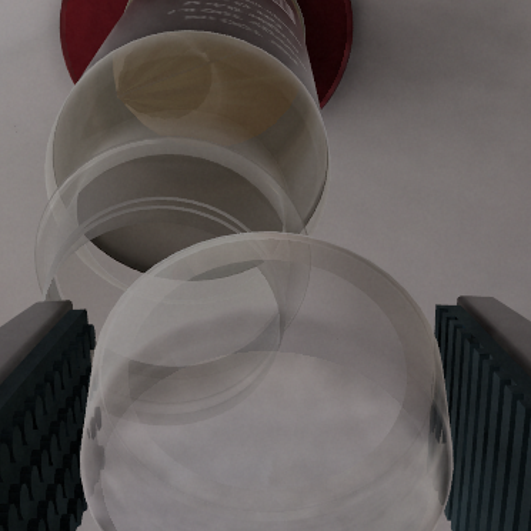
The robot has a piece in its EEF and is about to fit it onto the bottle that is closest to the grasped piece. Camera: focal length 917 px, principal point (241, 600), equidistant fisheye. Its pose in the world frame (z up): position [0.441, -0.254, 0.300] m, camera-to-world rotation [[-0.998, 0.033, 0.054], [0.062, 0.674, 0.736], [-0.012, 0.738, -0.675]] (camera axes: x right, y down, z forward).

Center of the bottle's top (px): (162, 319)
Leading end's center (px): (267, 384)
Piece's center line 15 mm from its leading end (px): (266, 461)
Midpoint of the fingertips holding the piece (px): (265, 389)
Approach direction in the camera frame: [0.01, -0.74, 0.67]
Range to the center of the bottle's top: 12.7 cm
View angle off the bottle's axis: 30°
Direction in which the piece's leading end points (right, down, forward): [0.03, -0.74, 0.67]
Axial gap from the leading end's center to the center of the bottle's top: 16.2 mm
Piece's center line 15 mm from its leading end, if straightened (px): (268, 461)
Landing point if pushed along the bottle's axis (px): (266, 318)
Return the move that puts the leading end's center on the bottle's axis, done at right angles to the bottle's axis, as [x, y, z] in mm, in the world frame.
[14.0, -0.7, 0.0]
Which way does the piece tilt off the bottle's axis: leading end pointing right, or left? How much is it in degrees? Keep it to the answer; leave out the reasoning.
1° right
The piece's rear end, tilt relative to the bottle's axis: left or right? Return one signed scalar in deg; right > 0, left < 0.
-1
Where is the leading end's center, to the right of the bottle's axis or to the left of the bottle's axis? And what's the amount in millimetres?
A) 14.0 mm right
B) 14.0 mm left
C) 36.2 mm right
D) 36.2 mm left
A
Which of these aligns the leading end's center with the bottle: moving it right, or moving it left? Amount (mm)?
14.0 mm left
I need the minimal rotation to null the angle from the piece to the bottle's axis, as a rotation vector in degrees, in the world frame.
[0, -1, 0]
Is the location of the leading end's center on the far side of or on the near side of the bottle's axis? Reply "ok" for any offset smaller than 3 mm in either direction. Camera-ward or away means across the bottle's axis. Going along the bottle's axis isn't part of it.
ok
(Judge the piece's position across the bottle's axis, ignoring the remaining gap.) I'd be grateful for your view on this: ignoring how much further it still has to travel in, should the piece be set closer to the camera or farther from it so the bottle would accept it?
farther
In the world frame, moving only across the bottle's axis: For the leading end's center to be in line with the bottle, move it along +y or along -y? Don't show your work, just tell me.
-y
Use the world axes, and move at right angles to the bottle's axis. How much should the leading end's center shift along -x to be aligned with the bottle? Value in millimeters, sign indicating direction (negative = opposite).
-14.0
